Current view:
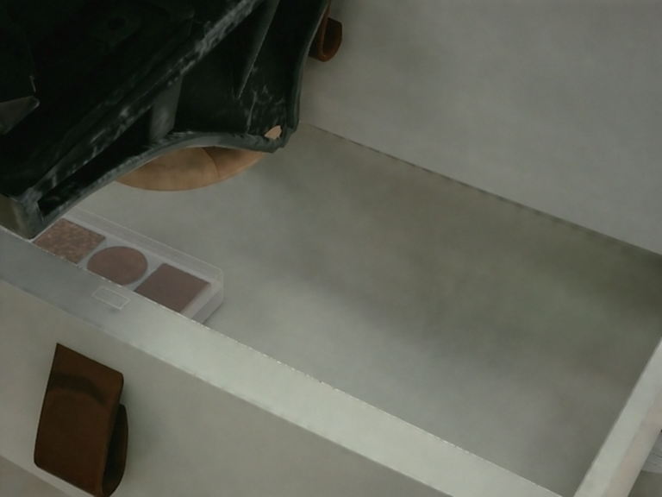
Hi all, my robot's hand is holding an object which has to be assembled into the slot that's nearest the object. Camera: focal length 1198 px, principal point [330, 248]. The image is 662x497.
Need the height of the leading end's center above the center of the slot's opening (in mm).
12
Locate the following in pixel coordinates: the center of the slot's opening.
[225, 197]
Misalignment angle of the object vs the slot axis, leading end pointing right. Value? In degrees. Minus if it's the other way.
+5
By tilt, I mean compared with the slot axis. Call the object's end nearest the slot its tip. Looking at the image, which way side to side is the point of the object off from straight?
Right
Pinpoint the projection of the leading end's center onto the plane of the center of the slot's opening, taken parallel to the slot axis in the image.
[181, 153]
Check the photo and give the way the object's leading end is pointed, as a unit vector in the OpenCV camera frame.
[0.03, 0.66, 0.75]
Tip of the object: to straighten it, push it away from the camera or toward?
Toward
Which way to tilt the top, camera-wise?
Away from the camera.
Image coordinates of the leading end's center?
[180, 118]
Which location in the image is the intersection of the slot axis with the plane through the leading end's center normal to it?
[224, 162]
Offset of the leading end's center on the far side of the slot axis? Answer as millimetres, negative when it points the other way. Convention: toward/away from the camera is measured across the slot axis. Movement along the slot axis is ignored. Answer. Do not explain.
+20
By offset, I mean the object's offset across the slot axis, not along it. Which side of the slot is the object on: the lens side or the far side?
the far side
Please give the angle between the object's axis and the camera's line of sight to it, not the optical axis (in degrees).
48
